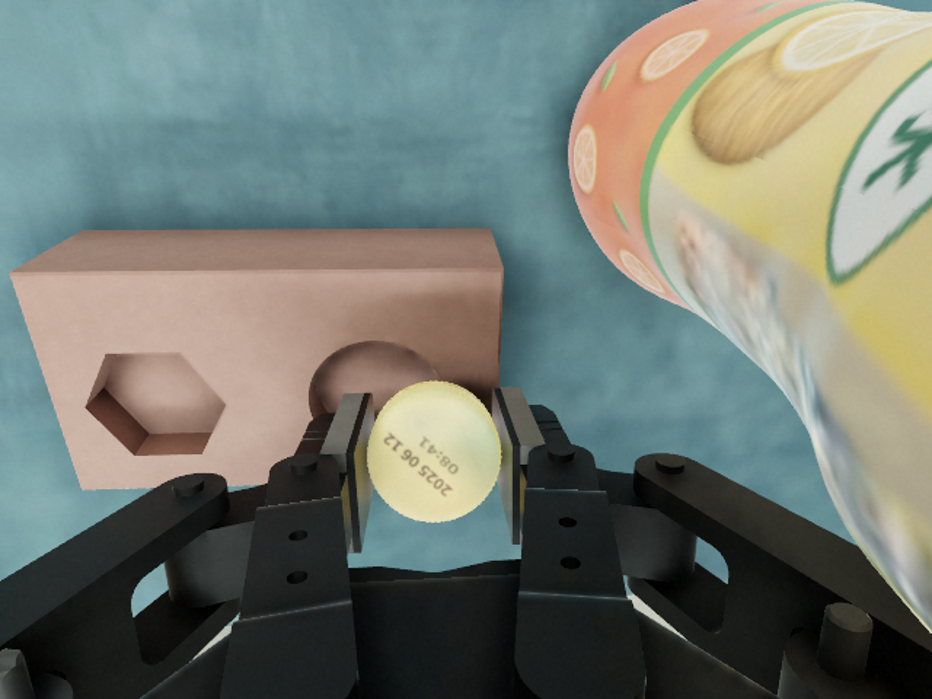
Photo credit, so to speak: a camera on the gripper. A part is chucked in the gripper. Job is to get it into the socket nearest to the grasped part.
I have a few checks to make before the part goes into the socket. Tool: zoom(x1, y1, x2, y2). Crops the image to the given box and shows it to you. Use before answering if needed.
zoom(280, 270, 670, 660)
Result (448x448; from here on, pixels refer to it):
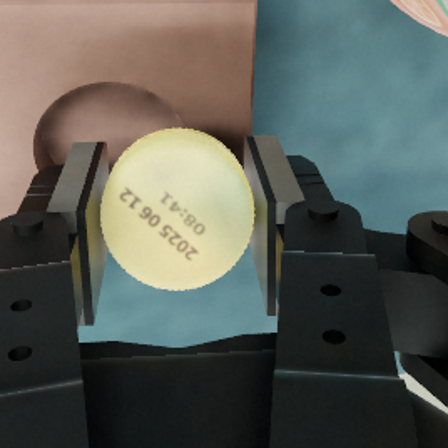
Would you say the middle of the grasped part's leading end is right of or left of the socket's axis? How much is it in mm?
Right, 14.8 mm
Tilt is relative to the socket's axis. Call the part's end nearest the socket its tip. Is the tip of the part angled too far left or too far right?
Too far right
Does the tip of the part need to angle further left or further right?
Further left
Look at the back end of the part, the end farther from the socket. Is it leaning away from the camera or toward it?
Toward it
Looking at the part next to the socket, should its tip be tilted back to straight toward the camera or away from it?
Its tip should be tilted back toward the camera.
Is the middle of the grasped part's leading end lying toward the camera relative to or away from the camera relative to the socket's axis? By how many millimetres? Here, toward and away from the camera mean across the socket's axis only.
Away, 5.1 mm
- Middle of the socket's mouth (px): (112, 151)
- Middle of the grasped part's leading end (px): (177, 198)
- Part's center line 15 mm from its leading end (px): (177, 213)
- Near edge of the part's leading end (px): (182, 127)
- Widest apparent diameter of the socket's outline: 157 px
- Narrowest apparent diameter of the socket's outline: 132 px
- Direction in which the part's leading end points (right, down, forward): [-0.05, -0.05, 1.00]
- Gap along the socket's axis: 9.7 mm
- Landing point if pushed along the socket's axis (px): (177, 174)
